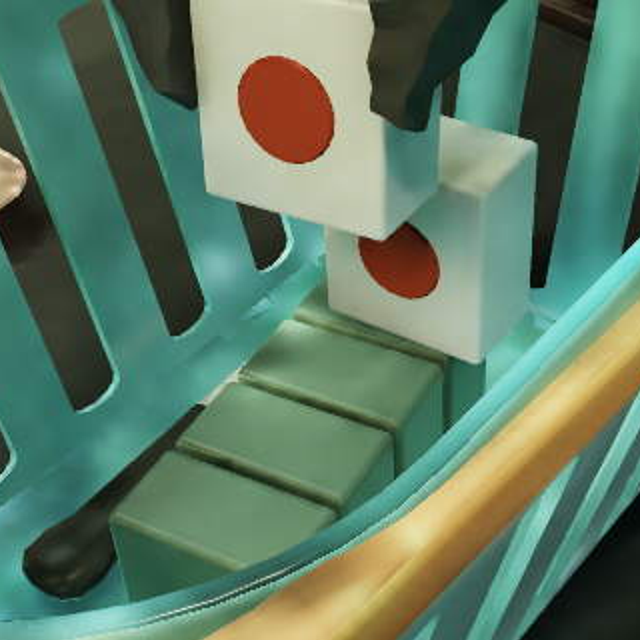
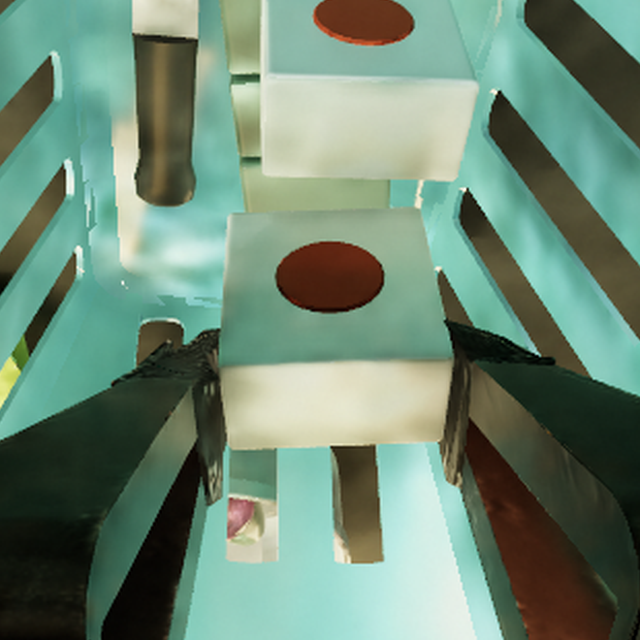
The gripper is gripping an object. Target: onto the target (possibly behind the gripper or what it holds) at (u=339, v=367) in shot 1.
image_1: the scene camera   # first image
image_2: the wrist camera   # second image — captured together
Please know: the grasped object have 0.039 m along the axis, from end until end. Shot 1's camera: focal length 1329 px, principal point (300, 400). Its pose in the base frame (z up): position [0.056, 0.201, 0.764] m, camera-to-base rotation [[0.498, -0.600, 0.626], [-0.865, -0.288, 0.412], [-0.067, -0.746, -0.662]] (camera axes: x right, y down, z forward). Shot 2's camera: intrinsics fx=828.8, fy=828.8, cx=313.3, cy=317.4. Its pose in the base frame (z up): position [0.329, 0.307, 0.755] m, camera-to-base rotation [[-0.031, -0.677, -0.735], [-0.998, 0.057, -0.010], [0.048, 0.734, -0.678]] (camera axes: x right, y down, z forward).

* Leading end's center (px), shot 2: (324, 251)
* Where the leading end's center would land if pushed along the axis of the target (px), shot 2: (314, 126)
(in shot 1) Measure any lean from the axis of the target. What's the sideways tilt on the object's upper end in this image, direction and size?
Right, 2°
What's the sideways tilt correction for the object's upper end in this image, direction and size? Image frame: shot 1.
Left, 2°
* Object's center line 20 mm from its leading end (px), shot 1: (318, 83)
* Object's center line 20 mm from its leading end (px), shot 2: (330, 323)
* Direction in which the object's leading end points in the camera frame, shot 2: [-0.04, -0.68, 0.73]
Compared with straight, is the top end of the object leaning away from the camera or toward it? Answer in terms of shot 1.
Away
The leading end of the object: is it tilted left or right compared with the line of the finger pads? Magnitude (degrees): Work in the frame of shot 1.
0°
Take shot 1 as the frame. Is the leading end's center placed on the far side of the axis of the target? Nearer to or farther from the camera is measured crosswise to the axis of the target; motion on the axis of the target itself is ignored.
No
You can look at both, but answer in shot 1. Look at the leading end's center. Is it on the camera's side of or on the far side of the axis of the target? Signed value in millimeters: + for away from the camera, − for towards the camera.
-1.7
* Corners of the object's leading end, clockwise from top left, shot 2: (227, 210), (421, 203), (413, 288), (235, 294)
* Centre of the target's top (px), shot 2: (314, 118)
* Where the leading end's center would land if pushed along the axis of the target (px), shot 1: (333, 373)
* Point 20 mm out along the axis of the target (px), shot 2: (318, 174)
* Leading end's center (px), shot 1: (321, 193)
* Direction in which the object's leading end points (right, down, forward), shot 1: [0.03, 0.79, 0.61]
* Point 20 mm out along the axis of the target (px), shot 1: (334, 284)
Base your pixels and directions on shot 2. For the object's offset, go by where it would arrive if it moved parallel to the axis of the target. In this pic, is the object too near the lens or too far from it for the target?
Too far
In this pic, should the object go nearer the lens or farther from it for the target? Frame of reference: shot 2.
Nearer
